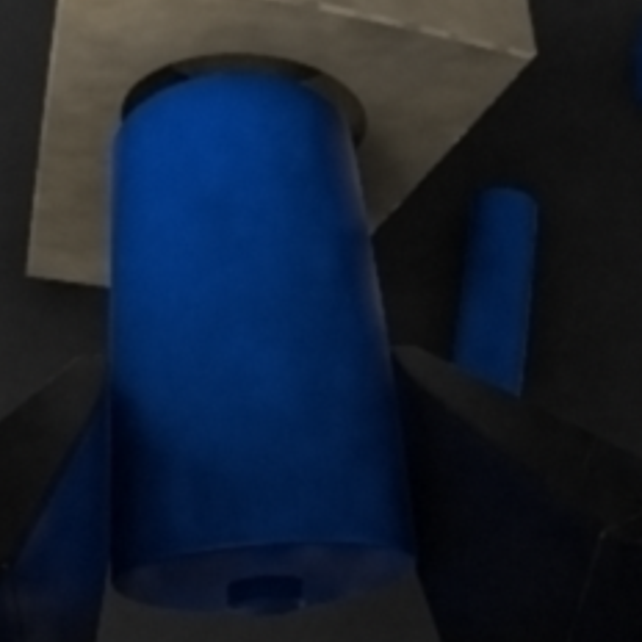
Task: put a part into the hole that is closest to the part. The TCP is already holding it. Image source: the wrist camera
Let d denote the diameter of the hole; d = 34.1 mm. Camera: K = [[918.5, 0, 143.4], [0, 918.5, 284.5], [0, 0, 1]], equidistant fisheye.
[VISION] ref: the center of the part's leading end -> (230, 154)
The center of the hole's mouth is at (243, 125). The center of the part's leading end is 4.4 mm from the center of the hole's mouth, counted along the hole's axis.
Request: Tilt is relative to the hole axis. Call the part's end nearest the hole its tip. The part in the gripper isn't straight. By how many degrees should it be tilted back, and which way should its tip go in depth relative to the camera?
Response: 10°, tip toward the camera
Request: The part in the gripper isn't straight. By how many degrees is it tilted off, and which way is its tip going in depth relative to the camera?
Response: 10°, tip away from the camera
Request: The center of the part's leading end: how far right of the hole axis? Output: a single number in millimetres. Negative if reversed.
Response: -1.5
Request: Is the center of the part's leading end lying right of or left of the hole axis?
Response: left
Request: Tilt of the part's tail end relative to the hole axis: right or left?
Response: right
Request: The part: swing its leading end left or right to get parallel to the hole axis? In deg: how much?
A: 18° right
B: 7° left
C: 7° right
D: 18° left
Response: C
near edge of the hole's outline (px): (247, 53)
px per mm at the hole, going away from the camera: 3.7
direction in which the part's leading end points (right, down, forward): [-0.02, -0.86, 0.52]
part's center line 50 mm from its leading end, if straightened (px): (207, 525)
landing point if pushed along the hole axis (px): (232, 126)
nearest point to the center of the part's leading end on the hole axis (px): (242, 153)
